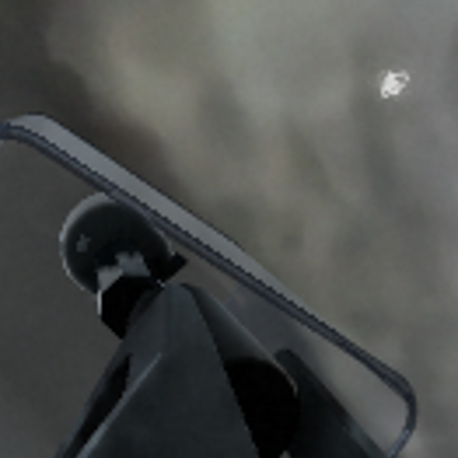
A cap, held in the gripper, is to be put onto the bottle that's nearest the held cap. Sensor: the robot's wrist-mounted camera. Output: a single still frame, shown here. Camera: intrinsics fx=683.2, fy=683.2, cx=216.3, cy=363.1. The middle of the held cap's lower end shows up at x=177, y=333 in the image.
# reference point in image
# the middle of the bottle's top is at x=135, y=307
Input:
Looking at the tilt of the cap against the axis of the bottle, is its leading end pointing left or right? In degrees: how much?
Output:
Unclear from this view: probably between 21.0° left and 10.0° right. A closer look or another angle would help.
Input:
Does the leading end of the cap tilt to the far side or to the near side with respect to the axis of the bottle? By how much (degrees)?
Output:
Hard to tell from this view: probably between 5.0° to the near side and 26.0° to the far side. I'd look again from closer, or from another side.
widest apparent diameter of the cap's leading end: 104 px
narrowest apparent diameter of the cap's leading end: 97 px
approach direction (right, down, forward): [-0.20, -0.35, 0.91]
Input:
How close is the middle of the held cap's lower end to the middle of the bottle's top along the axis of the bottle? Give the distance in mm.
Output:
Can't tell exactly at this size: about 7 to 24 mm. A closer look would settle it.
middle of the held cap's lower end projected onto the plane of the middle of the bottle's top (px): x=164, y=307
